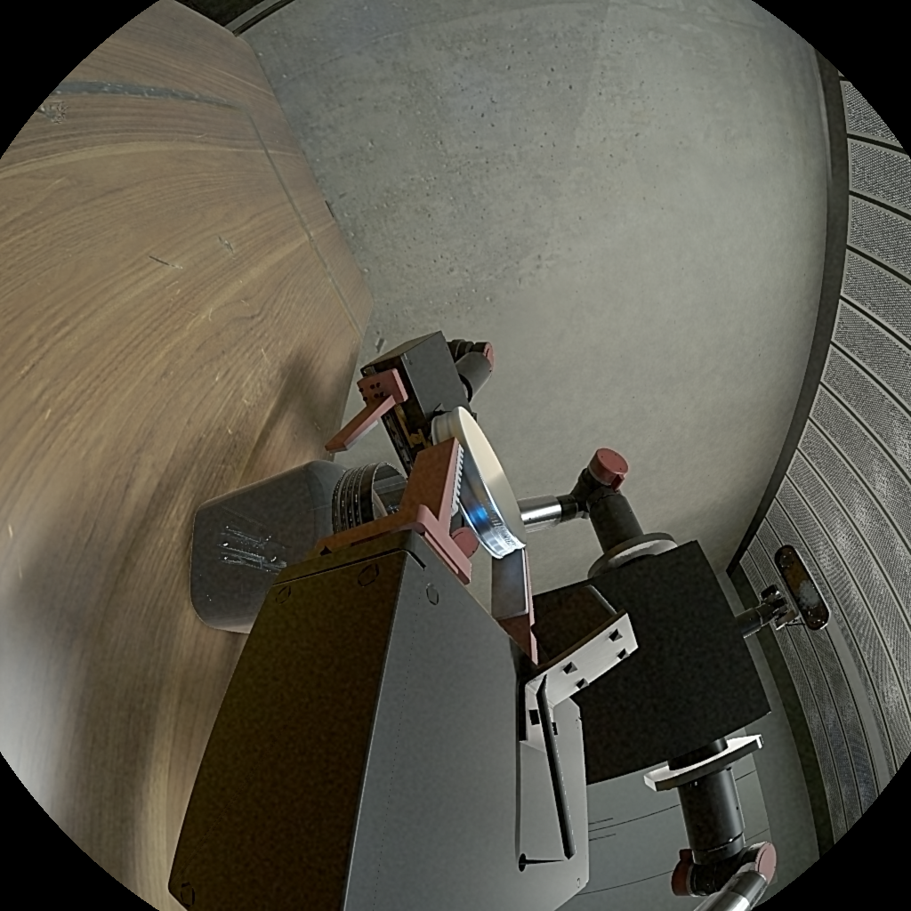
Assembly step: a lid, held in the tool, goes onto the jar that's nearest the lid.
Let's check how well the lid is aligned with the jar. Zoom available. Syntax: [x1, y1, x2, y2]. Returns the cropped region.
[290, 360, 560, 630]
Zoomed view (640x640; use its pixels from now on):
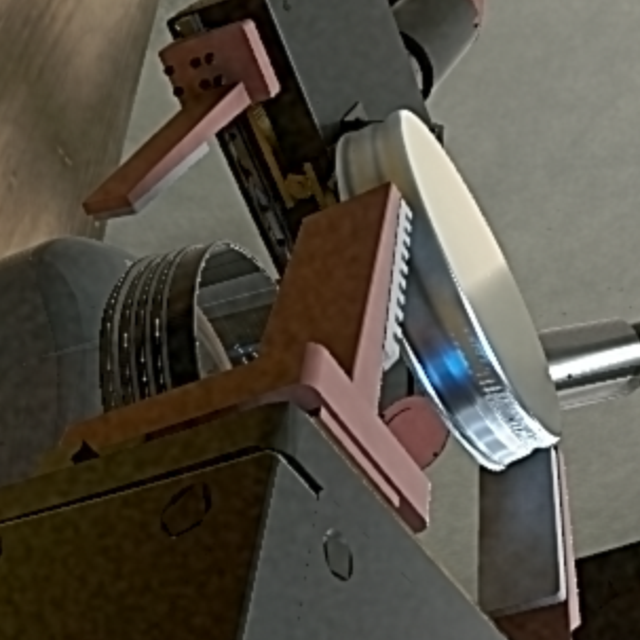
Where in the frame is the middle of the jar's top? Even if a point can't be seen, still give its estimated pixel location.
(274, 400)
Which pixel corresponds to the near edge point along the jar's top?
(210, 424)
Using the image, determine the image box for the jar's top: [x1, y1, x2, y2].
[193, 239, 337, 565]
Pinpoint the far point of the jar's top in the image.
(319, 383)
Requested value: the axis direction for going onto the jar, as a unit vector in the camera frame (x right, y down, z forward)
[-0.94, 0.30, 0.15]
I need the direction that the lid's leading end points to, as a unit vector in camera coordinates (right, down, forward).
[-0.88, 0.43, 0.21]
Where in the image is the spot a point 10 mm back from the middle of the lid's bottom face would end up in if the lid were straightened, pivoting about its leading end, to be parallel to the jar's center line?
(468, 290)
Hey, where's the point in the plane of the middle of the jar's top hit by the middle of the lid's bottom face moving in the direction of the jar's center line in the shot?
(273, 348)
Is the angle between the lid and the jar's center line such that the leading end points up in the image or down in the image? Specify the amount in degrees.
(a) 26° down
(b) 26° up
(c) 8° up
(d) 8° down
d
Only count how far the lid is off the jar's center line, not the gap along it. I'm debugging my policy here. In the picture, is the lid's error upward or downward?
Upward
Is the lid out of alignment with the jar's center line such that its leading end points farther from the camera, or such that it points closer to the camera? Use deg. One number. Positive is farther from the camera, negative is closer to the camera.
5
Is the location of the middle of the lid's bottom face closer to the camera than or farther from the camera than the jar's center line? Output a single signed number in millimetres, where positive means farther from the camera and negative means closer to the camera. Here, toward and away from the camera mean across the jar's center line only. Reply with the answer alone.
10
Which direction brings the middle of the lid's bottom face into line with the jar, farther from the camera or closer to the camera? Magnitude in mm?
10 mm closer
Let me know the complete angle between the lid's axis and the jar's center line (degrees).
9
